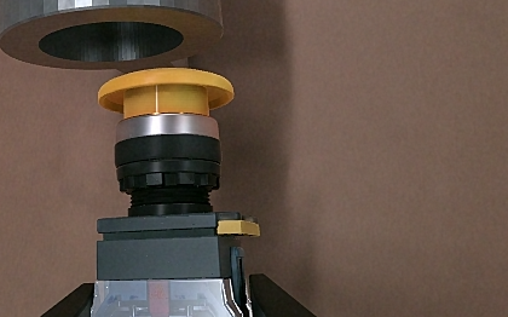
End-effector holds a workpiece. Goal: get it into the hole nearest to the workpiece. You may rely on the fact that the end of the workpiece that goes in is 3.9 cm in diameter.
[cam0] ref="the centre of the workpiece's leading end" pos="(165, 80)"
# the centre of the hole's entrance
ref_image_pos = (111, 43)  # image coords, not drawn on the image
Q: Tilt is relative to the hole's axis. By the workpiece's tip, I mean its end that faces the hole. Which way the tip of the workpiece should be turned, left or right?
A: It should be turned to the left.
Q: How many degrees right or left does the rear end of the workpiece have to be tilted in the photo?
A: 2° right.
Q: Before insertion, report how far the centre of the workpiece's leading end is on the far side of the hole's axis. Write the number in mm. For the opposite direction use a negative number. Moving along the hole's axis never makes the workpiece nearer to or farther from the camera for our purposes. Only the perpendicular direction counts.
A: 4.2
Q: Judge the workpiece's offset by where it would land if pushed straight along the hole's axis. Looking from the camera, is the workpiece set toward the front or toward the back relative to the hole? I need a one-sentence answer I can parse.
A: It is set toward the back.
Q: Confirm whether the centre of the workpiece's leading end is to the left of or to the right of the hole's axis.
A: Right
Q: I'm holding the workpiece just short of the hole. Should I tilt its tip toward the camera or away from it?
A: Toward the camera.
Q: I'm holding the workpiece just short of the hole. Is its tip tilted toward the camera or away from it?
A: Away from the camera.
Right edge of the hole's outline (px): (183, 39)
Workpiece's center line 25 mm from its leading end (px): (169, 167)
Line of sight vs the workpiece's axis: 74°
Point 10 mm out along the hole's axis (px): (112, 77)
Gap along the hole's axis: 10.9 mm
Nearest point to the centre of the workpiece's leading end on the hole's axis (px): (113, 80)
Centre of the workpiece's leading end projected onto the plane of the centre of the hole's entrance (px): (162, 44)
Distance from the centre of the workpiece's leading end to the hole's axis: 15.5 mm
